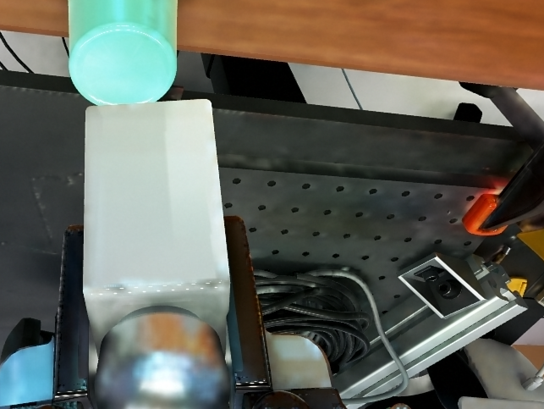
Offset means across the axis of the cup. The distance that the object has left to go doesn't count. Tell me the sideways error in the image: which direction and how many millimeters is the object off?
Right, 8.3 mm
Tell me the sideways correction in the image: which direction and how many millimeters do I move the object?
Left, 8.3 mm
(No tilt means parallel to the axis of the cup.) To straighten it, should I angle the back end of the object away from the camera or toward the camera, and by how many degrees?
Away from the camera, 3 degrees
